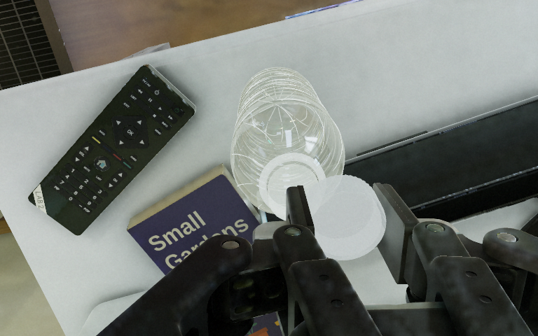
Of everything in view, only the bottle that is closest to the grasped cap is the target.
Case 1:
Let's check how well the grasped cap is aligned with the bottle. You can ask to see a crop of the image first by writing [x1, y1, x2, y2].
[210, 90, 390, 270]
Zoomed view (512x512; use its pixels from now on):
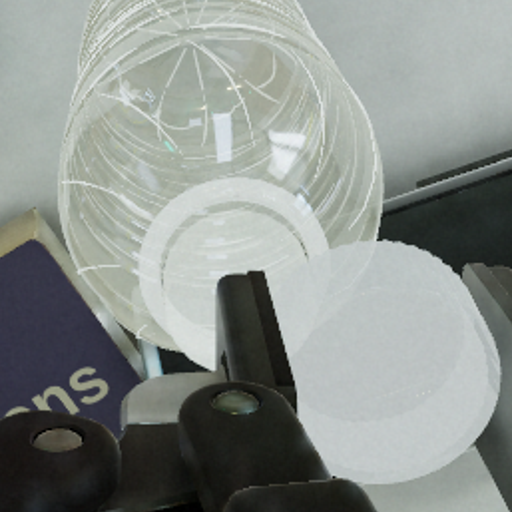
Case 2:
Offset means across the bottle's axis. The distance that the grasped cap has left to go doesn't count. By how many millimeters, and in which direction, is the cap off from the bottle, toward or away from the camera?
3.3 mm toward the camera
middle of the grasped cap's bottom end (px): [368, 339]
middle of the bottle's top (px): [241, 307]
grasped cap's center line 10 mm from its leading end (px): [382, 376]
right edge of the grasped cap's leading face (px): [475, 310]
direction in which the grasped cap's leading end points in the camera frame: [-0.02, -0.38, 0.92]
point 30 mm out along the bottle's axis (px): [259, 404]
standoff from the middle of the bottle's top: 26.5 mm
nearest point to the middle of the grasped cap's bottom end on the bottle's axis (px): [257, 391]
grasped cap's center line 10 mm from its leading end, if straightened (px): [382, 375]
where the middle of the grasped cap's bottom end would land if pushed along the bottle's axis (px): [338, 260]
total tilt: 1.1°
